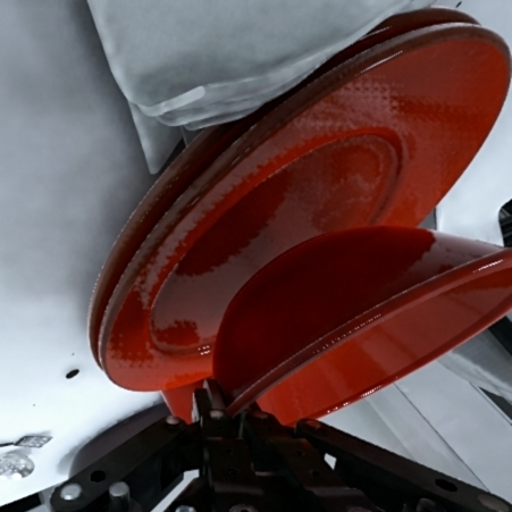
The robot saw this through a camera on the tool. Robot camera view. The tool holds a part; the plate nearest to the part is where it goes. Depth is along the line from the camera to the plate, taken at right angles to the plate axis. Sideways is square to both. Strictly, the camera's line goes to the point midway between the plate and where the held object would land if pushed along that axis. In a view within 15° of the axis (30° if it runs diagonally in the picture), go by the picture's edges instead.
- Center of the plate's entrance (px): (277, 292)
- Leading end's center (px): (290, 298)
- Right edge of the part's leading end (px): (368, 242)
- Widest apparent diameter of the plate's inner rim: 474 px
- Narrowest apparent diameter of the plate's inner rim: 158 px
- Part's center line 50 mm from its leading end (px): (340, 362)
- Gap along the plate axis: 15 mm
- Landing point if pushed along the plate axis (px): (276, 281)
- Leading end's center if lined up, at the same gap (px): (290, 307)
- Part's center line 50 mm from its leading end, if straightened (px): (344, 363)
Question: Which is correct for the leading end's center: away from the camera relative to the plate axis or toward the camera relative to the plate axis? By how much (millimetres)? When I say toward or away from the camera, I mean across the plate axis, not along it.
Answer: Hard to tell from this view: somewhere between 20 mm toward and 9 mm toward. A closer look or another angle would help.
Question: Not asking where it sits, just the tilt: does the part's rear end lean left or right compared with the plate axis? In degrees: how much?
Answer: Left, 1°
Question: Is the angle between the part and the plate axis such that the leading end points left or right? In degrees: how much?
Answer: Right, 1°
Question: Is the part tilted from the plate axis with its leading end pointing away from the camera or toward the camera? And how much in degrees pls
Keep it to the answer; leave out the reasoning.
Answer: Away, 9°
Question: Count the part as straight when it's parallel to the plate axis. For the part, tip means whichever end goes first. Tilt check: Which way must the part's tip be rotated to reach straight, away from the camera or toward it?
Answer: The tip must be rotated 9° toward the camera.
